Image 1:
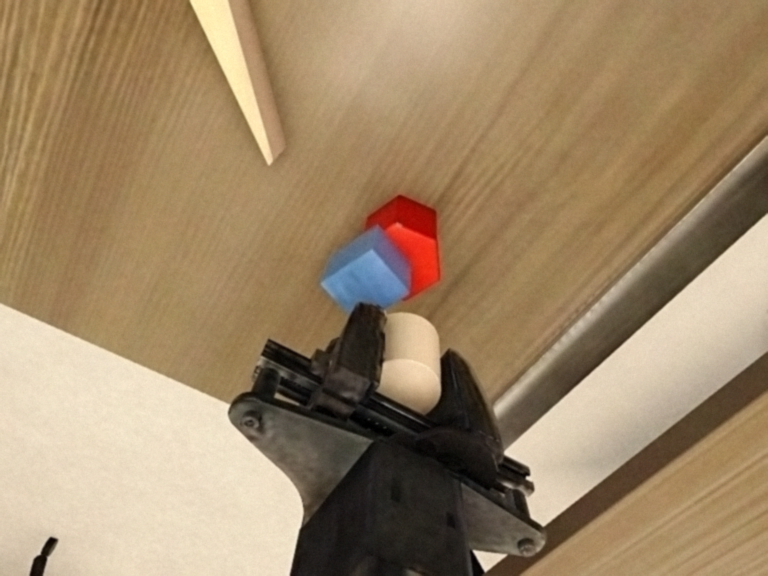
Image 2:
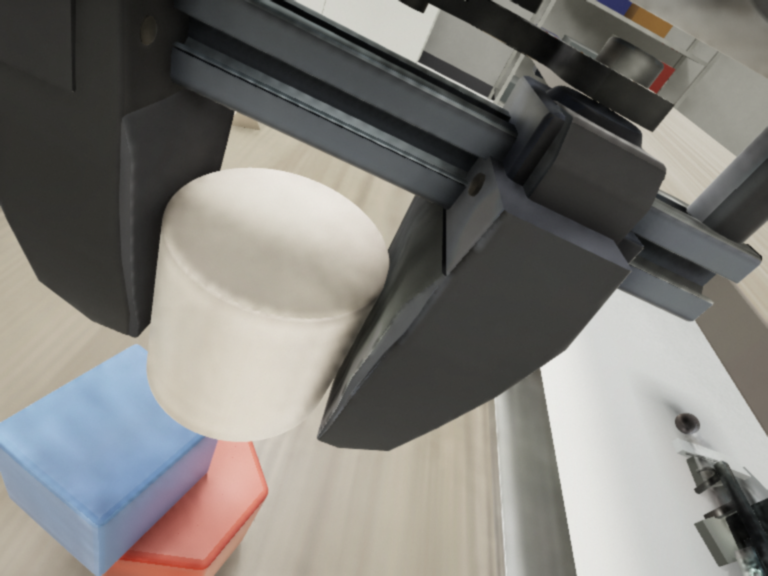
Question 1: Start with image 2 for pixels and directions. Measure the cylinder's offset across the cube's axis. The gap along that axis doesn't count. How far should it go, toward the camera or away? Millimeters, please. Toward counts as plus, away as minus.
-4 mm
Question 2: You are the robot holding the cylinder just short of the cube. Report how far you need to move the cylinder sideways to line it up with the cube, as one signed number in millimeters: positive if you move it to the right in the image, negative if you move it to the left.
-19 mm
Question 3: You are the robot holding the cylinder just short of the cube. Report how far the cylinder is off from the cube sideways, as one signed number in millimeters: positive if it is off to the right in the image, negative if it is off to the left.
+19 mm
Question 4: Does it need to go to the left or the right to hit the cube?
left
